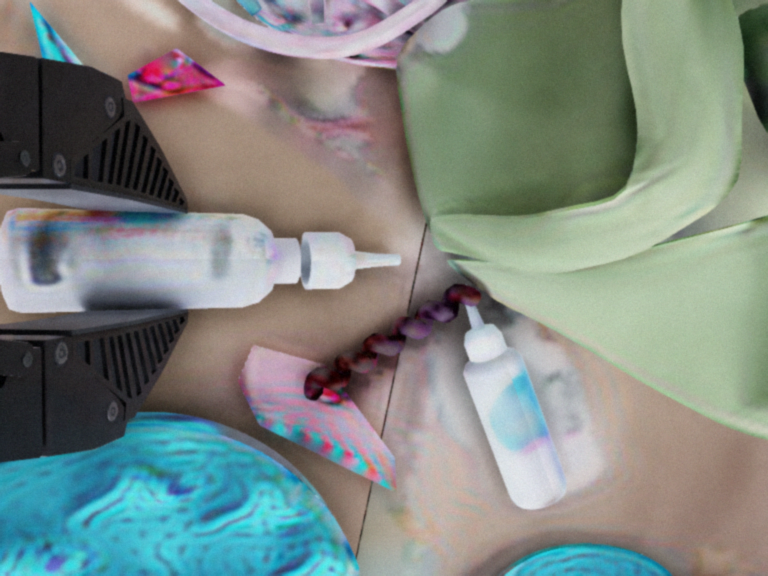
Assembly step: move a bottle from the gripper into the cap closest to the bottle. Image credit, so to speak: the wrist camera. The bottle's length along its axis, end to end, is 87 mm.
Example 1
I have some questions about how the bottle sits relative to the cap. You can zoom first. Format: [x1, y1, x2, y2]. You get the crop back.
[60, 120, 330, 390]
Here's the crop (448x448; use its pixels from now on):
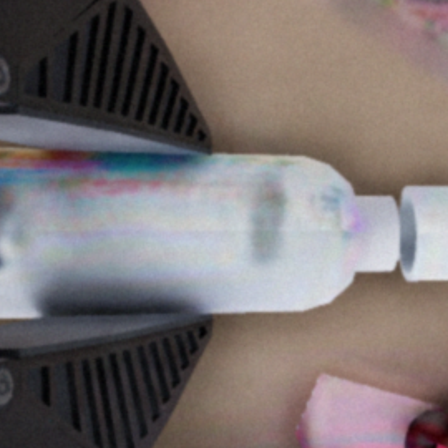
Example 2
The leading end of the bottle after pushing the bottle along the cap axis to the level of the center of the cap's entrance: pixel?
(408, 233)
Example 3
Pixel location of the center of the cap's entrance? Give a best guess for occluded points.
(407, 233)
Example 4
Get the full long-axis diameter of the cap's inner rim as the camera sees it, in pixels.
80 px
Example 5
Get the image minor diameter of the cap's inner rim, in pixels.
18 px
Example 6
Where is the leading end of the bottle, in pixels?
(390, 233)
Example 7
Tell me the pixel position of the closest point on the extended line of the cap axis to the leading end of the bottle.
(388, 234)
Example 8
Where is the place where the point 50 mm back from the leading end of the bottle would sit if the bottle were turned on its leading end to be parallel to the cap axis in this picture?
(132, 236)
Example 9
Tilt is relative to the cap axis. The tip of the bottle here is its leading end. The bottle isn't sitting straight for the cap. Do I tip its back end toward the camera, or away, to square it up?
Away
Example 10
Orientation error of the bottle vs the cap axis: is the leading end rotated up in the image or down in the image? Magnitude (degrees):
Down, 0.7°
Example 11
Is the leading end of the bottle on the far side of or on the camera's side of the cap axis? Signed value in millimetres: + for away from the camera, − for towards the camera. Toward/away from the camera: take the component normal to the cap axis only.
-2
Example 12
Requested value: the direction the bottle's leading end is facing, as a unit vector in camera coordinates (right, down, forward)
[0.93, -0.02, 0.37]
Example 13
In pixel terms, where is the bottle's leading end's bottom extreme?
(390, 270)
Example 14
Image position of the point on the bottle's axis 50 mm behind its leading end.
(132, 233)
